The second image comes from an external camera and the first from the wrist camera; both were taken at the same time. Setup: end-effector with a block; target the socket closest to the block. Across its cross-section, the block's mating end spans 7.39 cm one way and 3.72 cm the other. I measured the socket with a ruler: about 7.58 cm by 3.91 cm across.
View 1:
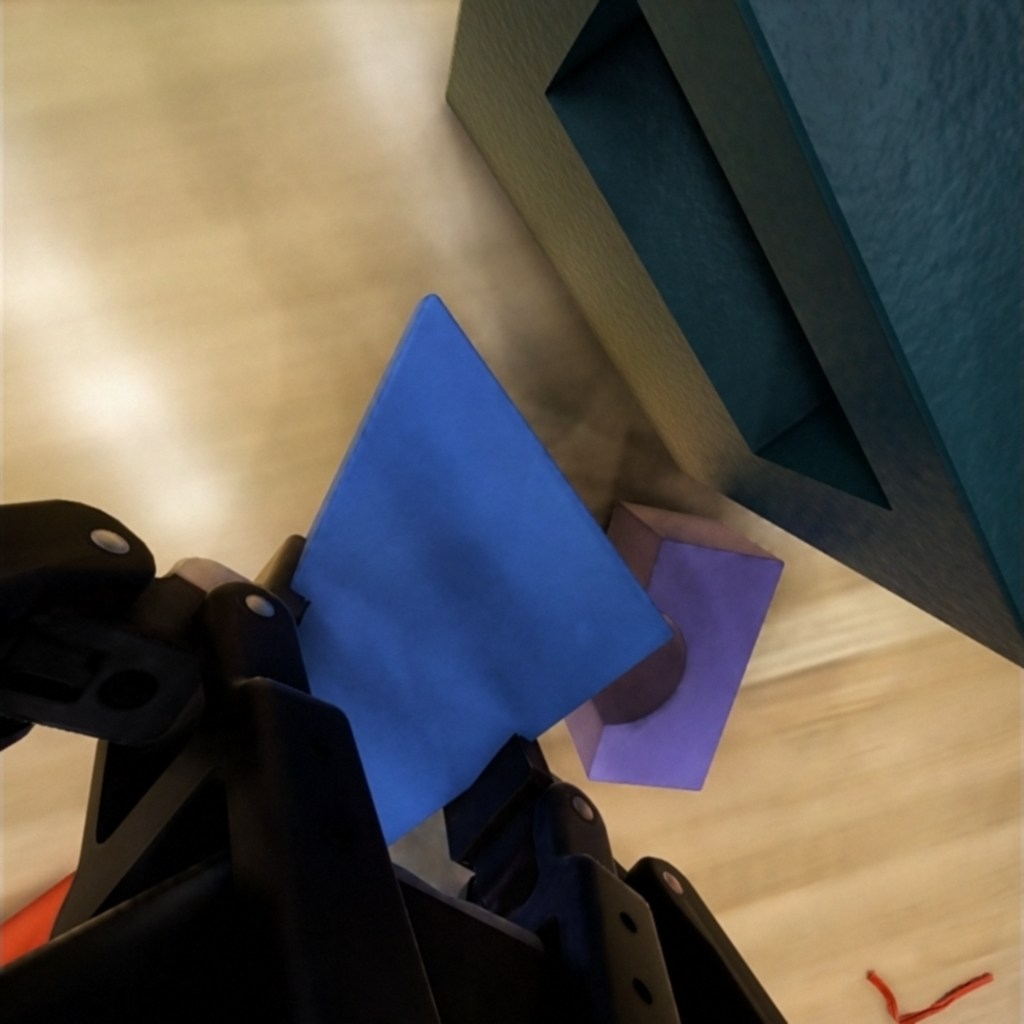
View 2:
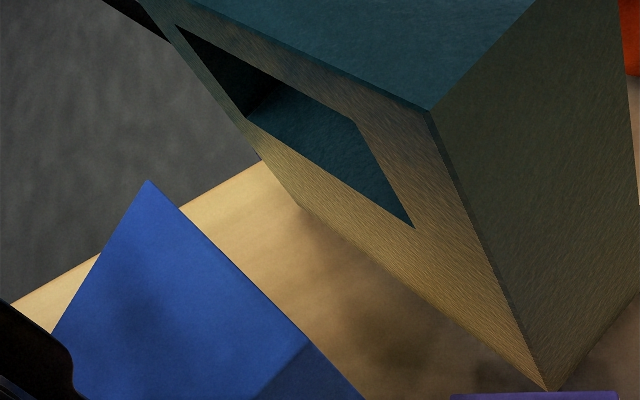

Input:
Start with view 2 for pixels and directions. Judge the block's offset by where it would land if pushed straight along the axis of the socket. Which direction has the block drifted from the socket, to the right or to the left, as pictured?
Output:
It has drifted to the right.
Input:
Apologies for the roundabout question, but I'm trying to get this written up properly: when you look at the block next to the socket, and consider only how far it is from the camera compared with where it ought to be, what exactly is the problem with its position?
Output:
It's too far from the camera
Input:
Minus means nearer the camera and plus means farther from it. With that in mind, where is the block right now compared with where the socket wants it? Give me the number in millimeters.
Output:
+4.5 mm
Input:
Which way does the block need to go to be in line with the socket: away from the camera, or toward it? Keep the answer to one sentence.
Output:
It needs to go toward the camera.
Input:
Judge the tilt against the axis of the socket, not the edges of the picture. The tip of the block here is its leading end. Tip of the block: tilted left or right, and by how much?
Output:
Right by 2°
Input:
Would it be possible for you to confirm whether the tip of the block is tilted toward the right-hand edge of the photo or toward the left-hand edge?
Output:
It is tilted toward the right-hand edge.
